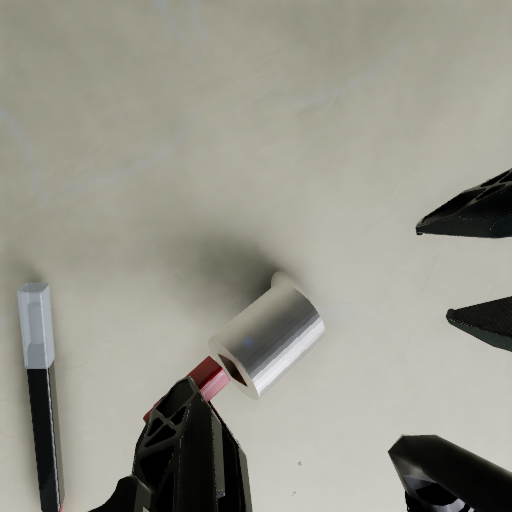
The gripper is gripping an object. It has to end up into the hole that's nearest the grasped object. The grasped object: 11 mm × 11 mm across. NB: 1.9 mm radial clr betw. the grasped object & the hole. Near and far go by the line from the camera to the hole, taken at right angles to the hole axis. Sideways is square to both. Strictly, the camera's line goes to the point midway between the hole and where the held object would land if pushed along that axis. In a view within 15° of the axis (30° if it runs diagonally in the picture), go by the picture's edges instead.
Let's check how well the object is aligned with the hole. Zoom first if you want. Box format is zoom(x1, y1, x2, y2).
zoom(150, 310, 250, 410)
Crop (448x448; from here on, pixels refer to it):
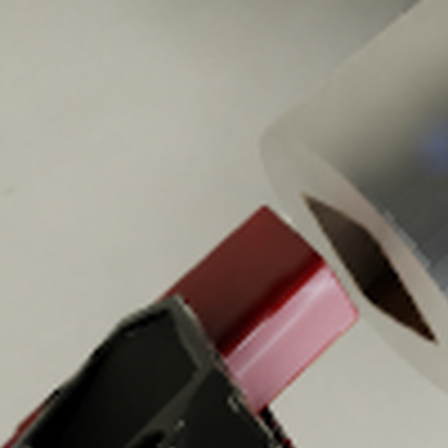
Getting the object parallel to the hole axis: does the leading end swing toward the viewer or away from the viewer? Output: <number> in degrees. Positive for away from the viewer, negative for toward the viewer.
5
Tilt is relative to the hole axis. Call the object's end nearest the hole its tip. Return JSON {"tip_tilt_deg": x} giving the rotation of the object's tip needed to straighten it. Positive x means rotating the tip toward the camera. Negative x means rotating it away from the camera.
{"tip_tilt_deg": -5}
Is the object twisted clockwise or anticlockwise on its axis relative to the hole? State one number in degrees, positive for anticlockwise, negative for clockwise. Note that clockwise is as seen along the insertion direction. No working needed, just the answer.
-18
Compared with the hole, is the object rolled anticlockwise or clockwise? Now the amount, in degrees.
clockwise, 18°
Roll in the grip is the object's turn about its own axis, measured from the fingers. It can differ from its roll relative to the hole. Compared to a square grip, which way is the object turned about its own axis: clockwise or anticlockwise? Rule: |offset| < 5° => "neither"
clockwise
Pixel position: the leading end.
(312, 259)
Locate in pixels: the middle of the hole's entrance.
(368, 268)
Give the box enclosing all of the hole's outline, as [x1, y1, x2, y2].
[298, 191, 441, 348]
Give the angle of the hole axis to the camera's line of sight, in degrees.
77°
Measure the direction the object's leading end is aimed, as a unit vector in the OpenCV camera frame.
[0.72, -0.60, 0.35]
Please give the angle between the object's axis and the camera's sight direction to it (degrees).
83°
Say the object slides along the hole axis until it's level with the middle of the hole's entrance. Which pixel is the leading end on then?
(350, 226)
